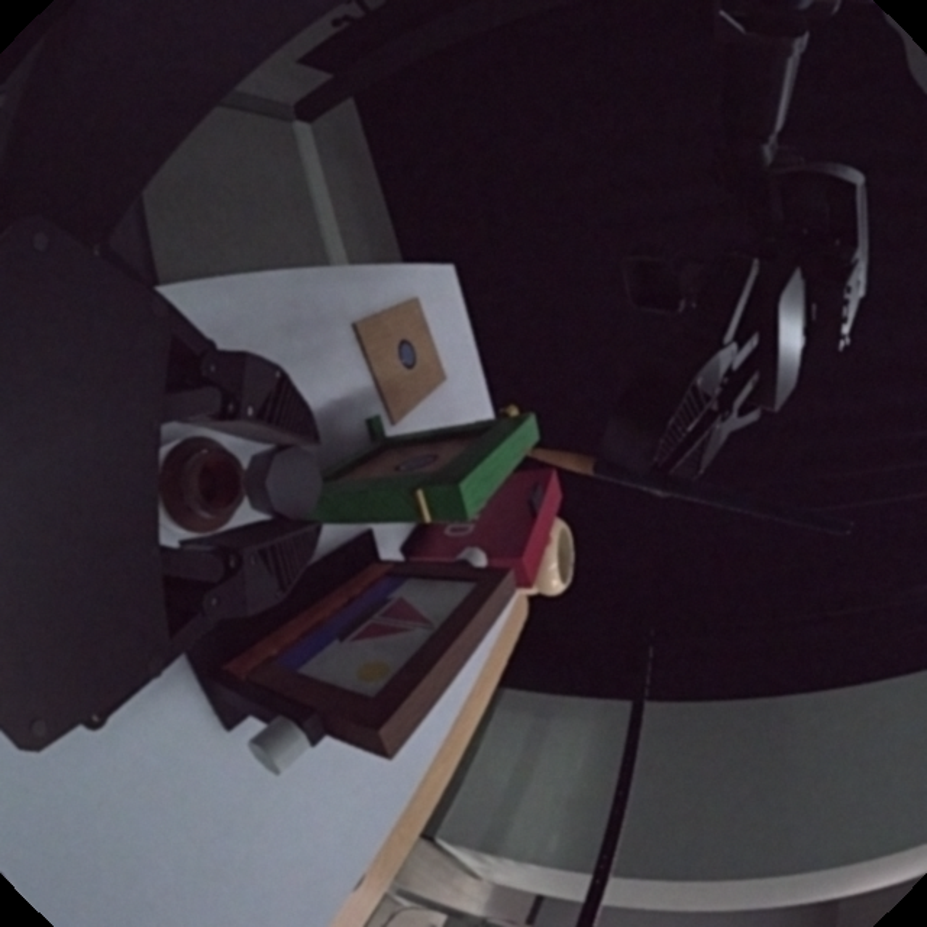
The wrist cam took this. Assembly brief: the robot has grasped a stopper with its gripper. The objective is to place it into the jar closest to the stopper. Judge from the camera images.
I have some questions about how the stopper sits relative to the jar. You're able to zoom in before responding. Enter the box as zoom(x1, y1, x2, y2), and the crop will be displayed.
zoom(180, 400, 330, 550)
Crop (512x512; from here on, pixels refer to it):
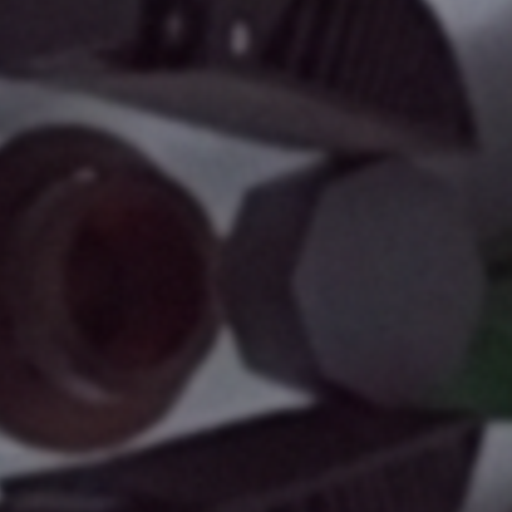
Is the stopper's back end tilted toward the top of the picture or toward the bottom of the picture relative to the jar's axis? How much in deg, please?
4 deg down
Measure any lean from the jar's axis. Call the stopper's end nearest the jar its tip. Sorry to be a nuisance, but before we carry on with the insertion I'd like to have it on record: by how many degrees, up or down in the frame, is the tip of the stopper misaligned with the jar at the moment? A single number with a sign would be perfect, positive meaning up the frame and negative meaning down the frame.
+4°
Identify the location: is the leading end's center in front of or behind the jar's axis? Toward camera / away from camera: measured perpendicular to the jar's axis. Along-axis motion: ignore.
behind
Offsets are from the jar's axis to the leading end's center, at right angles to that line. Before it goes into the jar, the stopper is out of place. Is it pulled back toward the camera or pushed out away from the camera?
Pushed out
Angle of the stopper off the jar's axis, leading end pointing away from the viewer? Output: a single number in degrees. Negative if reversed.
1
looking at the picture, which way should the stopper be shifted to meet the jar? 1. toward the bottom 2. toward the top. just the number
2
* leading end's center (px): [266, 280]
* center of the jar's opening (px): [136, 280]
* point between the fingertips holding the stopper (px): [397, 281]
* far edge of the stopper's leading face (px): [323, 273]
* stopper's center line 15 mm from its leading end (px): [329, 280]
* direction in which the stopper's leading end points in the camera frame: [-0.88, 0.03, 0.47]
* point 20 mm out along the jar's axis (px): [206, 271]
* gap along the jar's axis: 22 mm
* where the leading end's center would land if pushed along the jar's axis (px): [185, 290]
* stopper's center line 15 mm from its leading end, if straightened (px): [329, 272]
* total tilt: 4 deg
